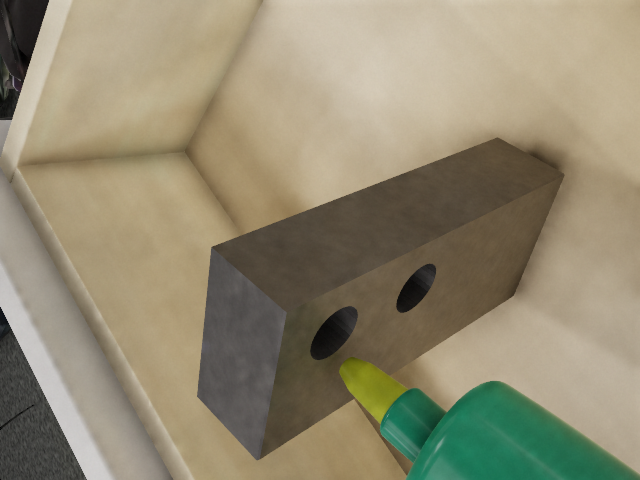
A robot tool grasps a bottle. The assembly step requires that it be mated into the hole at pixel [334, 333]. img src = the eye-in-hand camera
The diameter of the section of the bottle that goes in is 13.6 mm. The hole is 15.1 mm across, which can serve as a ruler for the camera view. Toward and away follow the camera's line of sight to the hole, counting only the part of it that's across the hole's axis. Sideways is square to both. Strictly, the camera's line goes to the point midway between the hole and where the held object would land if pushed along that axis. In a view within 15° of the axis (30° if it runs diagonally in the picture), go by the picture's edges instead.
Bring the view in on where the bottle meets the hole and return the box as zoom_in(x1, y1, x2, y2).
zoom_in(210, 180, 510, 480)
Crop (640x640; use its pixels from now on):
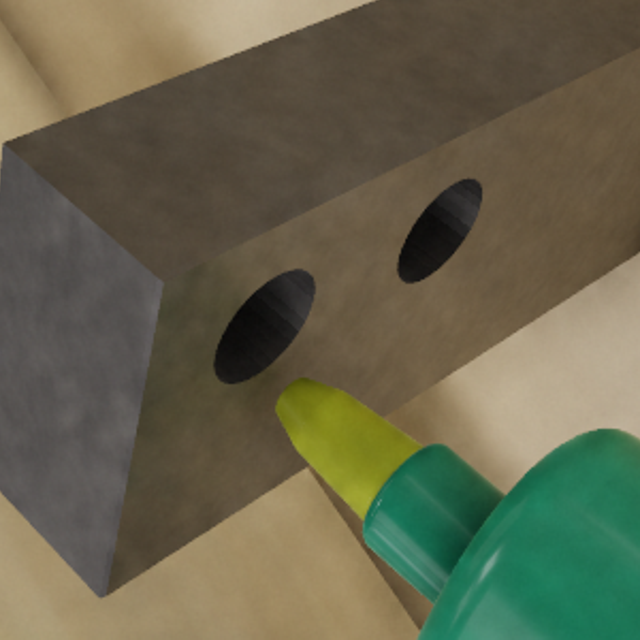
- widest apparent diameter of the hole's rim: 140 px
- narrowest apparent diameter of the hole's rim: 62 px
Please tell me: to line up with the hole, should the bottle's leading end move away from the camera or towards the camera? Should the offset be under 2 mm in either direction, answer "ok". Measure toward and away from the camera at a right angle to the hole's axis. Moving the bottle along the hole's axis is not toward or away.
towards
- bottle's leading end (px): (290, 394)
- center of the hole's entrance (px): (265, 327)
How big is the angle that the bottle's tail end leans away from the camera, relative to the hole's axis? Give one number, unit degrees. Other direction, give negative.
3
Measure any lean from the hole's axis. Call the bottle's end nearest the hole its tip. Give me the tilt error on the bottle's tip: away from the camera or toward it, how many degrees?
Toward the camera, 3°
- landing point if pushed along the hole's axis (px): (274, 380)
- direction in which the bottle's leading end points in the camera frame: [-0.69, -0.53, 0.49]
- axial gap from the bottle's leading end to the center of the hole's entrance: 2 mm
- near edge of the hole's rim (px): (241, 305)
